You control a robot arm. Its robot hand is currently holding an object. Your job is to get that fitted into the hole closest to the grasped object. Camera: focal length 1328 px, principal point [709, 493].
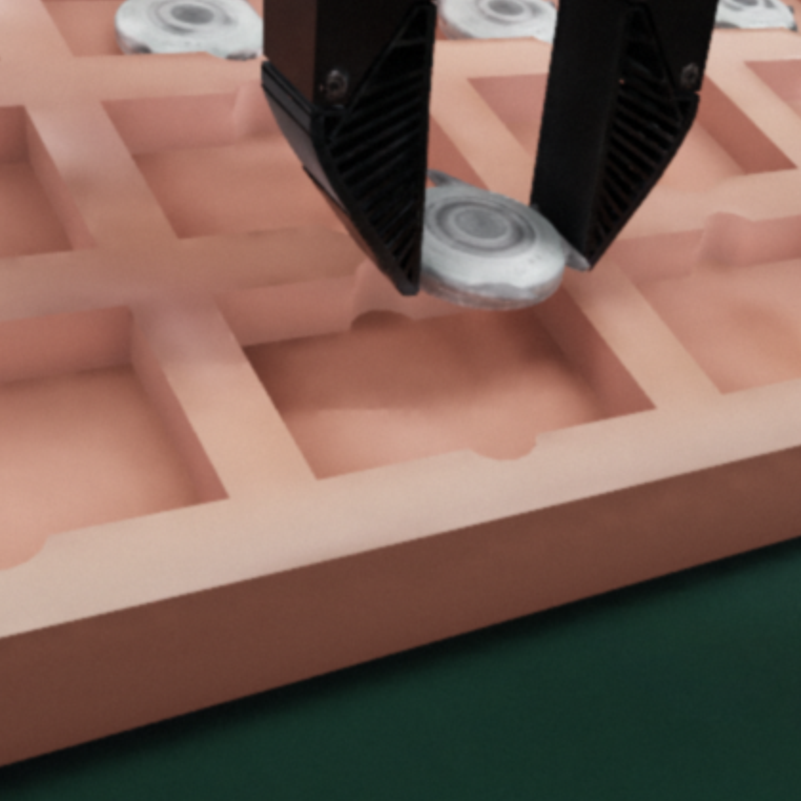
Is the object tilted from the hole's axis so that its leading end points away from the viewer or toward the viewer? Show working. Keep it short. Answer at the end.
If it were straight, the object would be seen about 55° from end-on
It's seen about 57° from end-on
Its rear end leans 57 - 55 = 2° away from the viewer, so its leading end points toward the viewer
Answer: toward

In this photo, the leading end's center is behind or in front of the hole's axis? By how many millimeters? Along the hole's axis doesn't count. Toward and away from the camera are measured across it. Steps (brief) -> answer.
Leading end at [473, 262], hole at [438, 354]
Gap along the axis ≈ 9.7 mm
Pushed straight in, it lands at [467, 295]
Its miss has a component of 63.1 px away from the viewer
Scale that way ≈ 2.63 px/mm
Offset = 63.1 / 2.63 = 24.0 mm
Answer: 24.0 mm behind

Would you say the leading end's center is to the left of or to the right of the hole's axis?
right
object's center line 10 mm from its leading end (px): [480, 225]
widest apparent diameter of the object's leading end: 181 px
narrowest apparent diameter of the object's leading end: 97 px
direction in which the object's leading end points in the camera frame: [-0.28, 0.72, 0.63]
